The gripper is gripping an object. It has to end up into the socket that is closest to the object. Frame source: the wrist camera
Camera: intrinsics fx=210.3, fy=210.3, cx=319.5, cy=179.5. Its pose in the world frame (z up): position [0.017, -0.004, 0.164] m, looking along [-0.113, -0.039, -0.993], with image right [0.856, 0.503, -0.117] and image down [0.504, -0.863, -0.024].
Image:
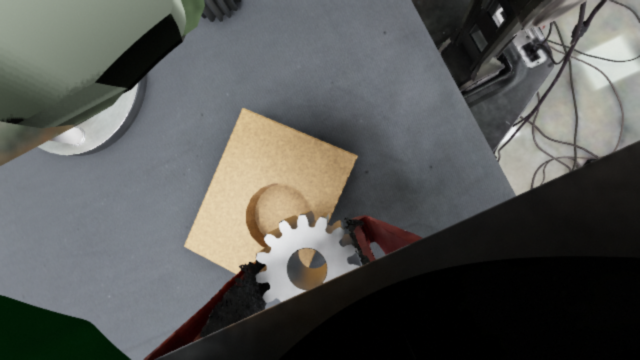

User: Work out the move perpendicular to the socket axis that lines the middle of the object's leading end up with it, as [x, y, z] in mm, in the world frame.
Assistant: [-31.6, -4.0, 0.0]
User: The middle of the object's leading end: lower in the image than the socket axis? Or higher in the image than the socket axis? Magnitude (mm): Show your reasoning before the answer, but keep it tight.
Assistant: Leading end at (313, 252), socket at (277, 217)
Gap along the axis ≈ 32.1 mm
Pushed straight in, it lands at (320, 237)
Its miss has a component of 18.9 px down in the image
Scale that way ≈ 1.5 px/mm
Offset = 18.9 / 1.5 = 12.6 mm
=> 12.6 mm lower
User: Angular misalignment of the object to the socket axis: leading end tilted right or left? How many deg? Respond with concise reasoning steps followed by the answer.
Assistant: Leading end at (313, 252)
20 mm back along its center line: (308, 264)
If it were straight, that would be at (306, 268)
The difference has a component of 2.0 px right
At about 2.39 px/mm, that's 2.0 / 2.39 = 0.8 mm
Its back end leans asin(0.8 / 20) = 2° that way, so its leading end points left
=> 2° left
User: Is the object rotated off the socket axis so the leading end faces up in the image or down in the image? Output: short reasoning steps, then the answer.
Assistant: Leading end at (313, 252)
20 mm back along its center line: (308, 264)
If it were straight, that would be at (306, 268)
The difference has a component of 3.3 px up in the image
At about 2.44 px/mm, that's 3.3 / 2.44 = 1.4 mm
Its back end leans asin(1.4 / 20) = 4° that way, so its leading end points down in the image
=> down
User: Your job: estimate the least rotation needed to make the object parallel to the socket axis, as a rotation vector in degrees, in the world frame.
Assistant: [5, 0, 0]
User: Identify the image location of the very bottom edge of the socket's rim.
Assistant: (277, 251)
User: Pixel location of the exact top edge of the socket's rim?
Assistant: (278, 183)
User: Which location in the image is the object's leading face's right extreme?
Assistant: (355, 253)
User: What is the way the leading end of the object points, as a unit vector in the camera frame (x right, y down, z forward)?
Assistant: [0.07, 0.09, 0.99]
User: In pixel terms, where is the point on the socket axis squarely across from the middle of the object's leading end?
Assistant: (258, 226)
